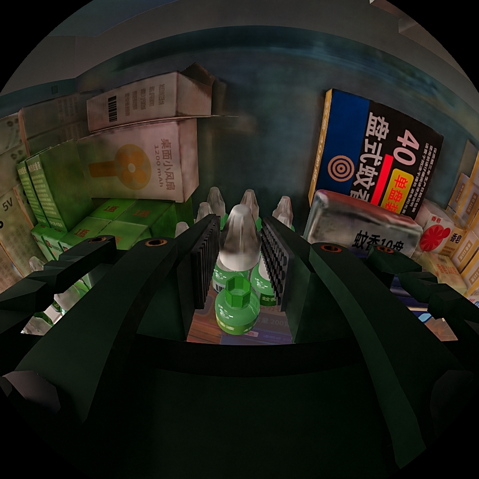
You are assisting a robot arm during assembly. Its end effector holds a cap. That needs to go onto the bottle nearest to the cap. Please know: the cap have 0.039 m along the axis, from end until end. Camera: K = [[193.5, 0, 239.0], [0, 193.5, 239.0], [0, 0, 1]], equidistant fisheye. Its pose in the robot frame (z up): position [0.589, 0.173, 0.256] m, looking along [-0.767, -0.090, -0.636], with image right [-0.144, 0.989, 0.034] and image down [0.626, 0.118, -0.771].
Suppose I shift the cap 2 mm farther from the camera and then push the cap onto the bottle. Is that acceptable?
Not yet. That move goes the wrong way. Tilt the cap's upper end 9° farther from the camera, pivoting on its leading end. Shift the cap 2 mm closer to the camera. Then guide it straight on.

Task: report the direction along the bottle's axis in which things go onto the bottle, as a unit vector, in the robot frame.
[0.00, 0.00, -1.00]

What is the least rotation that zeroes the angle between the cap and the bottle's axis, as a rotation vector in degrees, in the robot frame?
[1, -9, 0]

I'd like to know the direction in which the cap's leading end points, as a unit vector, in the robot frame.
[-0.15, -0.02, -0.99]

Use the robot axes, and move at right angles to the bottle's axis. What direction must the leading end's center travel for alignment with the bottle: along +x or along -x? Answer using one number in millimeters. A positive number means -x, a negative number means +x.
-2
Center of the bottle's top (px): (238,286)
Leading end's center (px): (239,254)
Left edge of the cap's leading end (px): (219,253)
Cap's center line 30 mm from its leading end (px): (241,221)
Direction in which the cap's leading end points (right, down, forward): [-0.03, 0.66, 0.75]
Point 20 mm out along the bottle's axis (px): (239,269)
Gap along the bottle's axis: 33 mm
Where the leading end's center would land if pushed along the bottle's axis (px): (238,284)
